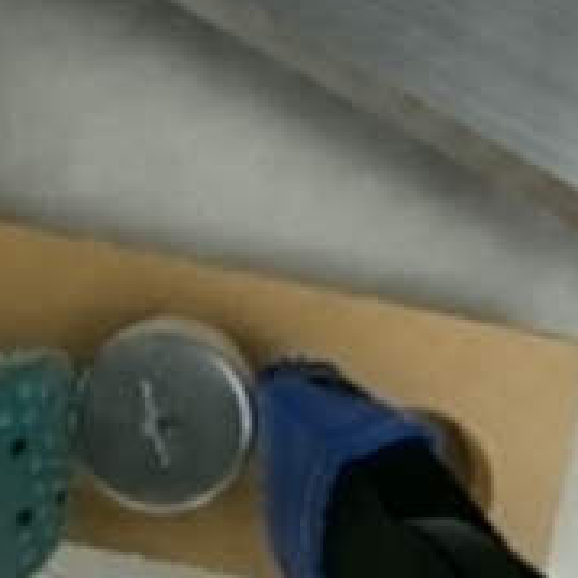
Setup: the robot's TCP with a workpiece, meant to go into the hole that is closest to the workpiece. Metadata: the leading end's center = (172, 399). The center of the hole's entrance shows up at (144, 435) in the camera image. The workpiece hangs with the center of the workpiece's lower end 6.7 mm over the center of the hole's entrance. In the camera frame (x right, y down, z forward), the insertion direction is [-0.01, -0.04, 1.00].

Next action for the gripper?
Swing the workpiece's tail end 6.5° toward the top of the picture, pivoting on its leading end. Move the workpiece 5.2 mm left and 6.2 mm toward the bottom of the picture. Then slide it straight in.
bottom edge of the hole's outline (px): (144, 517)
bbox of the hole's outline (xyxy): [60, 352, 227, 517]
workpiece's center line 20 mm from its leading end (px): (155, 434)
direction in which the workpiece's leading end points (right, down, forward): [-0.01, -0.15, 0.99]
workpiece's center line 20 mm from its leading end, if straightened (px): (155, 416)
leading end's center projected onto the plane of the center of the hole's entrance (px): (177, 395)
